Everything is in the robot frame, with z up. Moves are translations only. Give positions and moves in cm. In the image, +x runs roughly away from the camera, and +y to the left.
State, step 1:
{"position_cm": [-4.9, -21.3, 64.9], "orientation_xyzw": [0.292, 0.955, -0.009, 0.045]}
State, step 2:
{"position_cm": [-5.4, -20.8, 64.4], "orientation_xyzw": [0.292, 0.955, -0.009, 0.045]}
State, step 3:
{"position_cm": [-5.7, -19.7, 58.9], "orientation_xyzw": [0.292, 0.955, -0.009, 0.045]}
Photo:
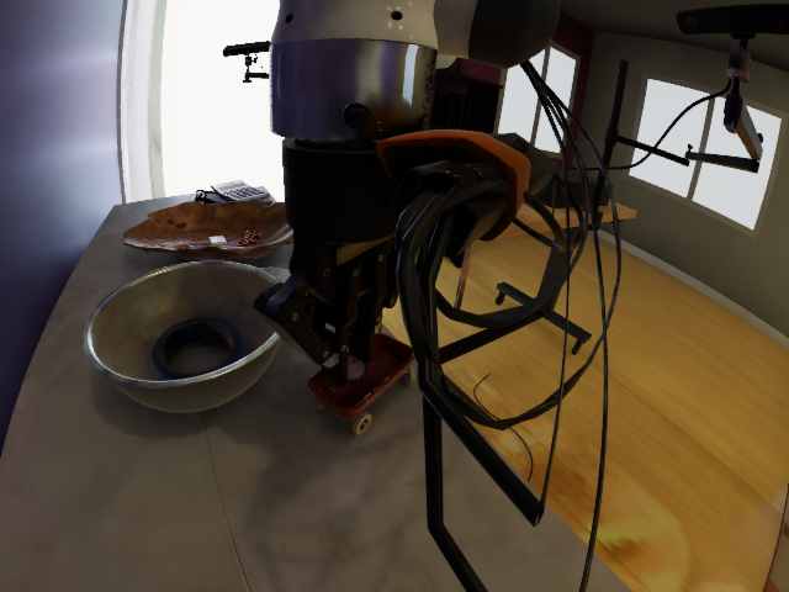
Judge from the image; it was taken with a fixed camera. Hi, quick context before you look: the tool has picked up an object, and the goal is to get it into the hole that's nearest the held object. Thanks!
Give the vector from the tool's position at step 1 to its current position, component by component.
[-0.8, 1.6, -6.0]
